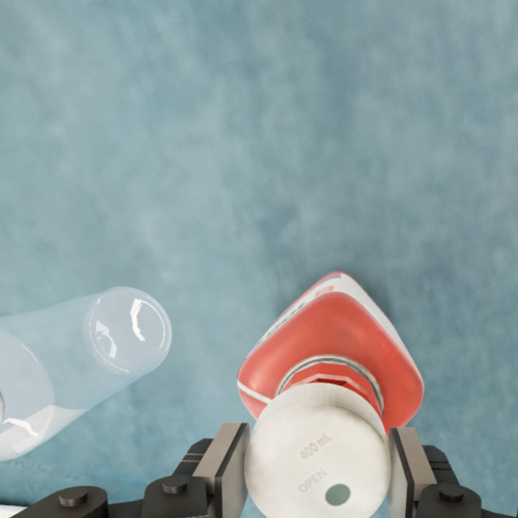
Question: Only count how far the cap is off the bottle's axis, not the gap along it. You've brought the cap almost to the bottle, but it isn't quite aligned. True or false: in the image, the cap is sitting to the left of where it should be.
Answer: True

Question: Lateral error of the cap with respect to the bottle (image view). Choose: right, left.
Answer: Left

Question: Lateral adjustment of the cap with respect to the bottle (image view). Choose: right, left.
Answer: Right

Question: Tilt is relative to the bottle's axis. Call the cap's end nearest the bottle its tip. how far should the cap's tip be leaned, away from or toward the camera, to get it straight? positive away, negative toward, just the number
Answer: +4°

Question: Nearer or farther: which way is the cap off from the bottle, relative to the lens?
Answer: Farther
